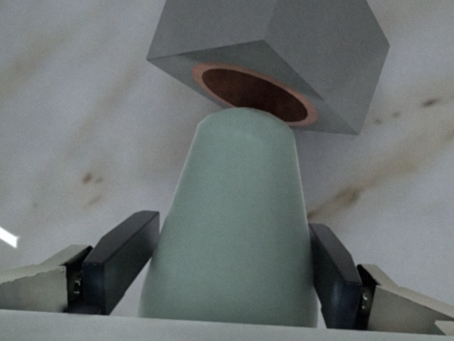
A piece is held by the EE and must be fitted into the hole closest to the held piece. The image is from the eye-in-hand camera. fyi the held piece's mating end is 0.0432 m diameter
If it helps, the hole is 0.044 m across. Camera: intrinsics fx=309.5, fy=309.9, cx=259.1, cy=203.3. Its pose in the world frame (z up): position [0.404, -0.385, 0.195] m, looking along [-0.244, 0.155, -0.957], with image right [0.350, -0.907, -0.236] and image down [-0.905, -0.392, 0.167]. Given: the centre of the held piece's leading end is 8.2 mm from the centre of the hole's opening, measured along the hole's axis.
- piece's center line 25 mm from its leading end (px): (242, 177)
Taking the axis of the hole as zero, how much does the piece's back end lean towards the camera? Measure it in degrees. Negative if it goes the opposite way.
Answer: -13
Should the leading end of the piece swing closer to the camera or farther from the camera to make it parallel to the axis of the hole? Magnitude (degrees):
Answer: 13° farther
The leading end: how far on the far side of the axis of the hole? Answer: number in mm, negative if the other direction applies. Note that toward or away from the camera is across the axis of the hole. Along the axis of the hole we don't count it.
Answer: -14.0
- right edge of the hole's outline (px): (306, 118)
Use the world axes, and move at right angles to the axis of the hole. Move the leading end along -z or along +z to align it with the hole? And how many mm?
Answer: 13.3 mm -z
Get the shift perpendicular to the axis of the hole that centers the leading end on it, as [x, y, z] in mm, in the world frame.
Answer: [-3.5, 3.1, -13.3]
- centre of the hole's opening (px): (255, 98)
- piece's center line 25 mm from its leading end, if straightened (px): (226, 175)
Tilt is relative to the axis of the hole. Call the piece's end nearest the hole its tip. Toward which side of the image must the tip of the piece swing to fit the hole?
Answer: Right
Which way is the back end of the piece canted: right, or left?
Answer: It's canted right.
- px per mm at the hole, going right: 2.5
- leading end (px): (249, 108)
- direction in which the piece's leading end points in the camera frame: [0.11, -0.96, -0.25]
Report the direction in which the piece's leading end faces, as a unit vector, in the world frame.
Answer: [0.97, 0.24, 0.05]
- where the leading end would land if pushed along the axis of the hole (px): (256, 86)
